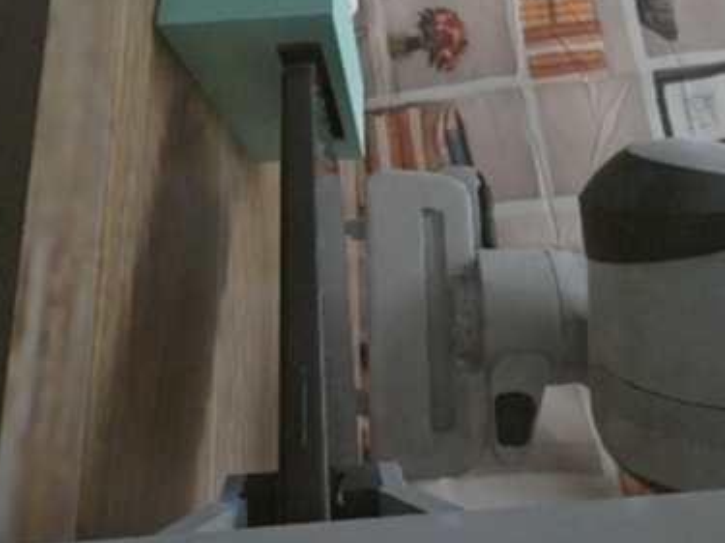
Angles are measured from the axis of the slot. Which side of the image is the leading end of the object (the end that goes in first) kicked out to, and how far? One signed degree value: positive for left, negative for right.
2.5°
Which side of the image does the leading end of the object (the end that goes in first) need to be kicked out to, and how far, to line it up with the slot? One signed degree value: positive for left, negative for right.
-2.5°
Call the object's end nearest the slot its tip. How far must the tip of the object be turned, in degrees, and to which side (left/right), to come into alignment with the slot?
2.5 degrees, right
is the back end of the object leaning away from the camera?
no
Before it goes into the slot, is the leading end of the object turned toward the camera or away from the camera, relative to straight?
away
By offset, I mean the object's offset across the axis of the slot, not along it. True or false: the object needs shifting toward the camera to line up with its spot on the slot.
False
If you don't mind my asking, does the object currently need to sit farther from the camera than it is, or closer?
farther
